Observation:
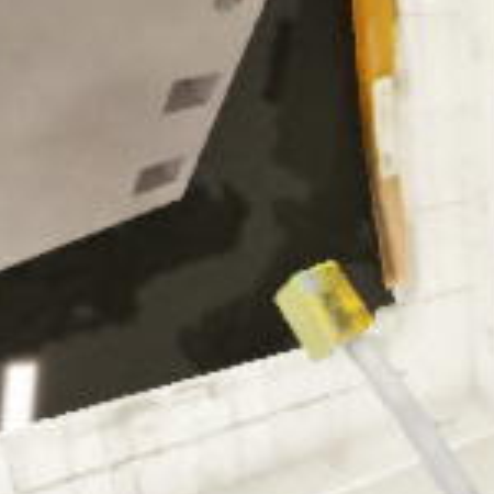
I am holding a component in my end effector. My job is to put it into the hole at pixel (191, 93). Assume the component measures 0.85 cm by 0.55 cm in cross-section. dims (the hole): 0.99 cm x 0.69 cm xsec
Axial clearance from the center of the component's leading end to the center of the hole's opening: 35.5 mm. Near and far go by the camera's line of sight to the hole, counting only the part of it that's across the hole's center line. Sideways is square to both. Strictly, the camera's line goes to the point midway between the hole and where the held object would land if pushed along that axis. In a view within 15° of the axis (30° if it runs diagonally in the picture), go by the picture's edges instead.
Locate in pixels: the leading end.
(304, 276)
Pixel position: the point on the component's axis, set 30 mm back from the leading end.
(422, 465)
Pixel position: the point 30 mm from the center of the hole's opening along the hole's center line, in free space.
(323, 212)
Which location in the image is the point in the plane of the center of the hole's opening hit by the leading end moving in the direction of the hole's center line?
(141, 123)
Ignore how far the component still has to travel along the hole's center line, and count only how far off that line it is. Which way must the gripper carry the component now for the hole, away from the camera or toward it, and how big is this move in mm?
Away from the camera, 3.5 mm.
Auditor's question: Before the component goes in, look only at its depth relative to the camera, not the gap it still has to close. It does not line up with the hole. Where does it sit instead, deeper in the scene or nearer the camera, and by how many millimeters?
Nearer the camera, 3.5 mm
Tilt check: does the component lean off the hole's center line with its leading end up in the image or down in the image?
up
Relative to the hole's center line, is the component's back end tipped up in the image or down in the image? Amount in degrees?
down, 14°
